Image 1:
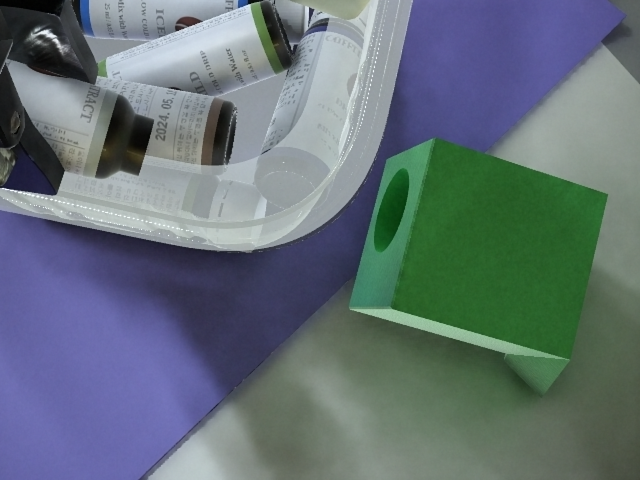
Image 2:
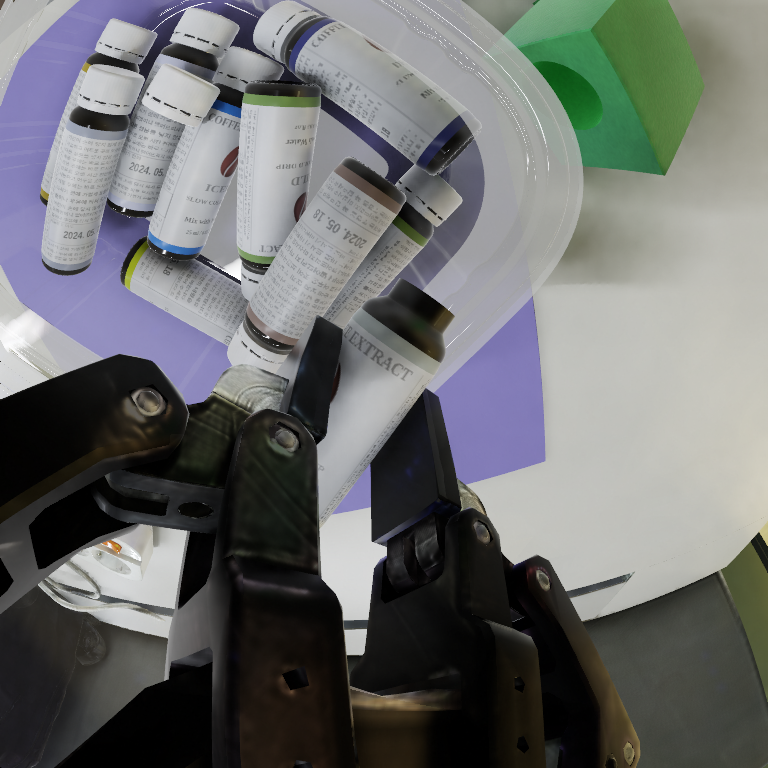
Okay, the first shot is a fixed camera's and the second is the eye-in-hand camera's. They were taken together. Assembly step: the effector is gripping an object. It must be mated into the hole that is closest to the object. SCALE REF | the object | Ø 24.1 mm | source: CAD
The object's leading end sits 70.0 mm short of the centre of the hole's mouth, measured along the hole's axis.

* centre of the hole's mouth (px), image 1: (391, 210)
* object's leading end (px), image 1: (146, 147)
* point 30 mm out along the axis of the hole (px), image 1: (290, 179)
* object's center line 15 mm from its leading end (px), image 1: (90, 131)
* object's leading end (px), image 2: (427, 297)
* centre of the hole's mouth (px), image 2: (561, 96)
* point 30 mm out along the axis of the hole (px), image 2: (510, 165)
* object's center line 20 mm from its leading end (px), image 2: (379, 365)
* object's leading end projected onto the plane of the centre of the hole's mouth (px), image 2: (565, 105)
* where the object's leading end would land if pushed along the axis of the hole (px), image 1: (387, 221)
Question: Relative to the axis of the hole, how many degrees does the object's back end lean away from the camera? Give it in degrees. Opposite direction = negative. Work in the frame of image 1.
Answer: +0.9
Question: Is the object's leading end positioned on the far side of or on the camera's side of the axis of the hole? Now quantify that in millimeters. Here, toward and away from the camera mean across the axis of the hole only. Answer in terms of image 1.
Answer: 0.1 mm to the far side
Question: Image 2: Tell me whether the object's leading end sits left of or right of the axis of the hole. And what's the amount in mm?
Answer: 2.3 mm right
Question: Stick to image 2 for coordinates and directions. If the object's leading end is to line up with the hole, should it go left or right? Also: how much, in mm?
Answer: 2.3 mm left
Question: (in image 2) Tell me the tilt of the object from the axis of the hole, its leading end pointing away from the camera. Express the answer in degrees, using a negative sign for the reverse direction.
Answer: -1.2
